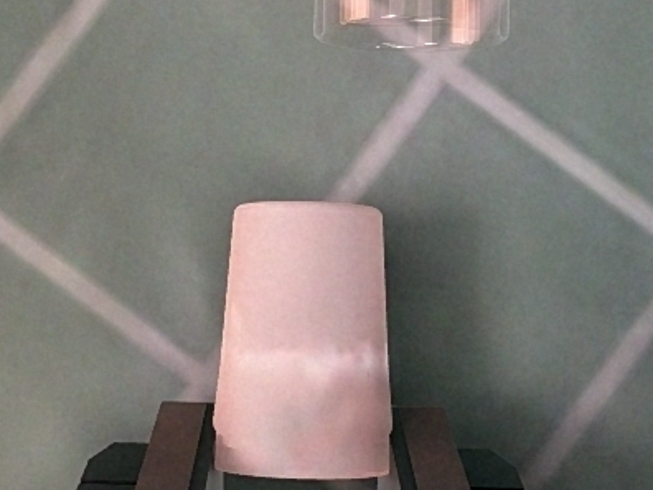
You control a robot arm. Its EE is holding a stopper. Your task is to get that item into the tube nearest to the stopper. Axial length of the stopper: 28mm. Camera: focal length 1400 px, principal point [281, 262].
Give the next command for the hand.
Swing the stopper's rear end 4 degrees to the far side, pivoting on its leading end. Move the stopper 10.3 mm right and 6.6 mm to the near side. Then guide it straight in.
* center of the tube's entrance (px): [410, 38]
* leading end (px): [308, 207]
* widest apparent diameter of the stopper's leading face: 149 px
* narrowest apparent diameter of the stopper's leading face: 13 px
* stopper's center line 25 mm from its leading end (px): [302, 441]
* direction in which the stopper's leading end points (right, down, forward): [0.03, -1.00, 0.05]
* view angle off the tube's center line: 82 degrees
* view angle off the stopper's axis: 85 degrees
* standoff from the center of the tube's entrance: 17.3 mm
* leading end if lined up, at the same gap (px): [406, 207]
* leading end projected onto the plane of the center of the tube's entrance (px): [311, 45]
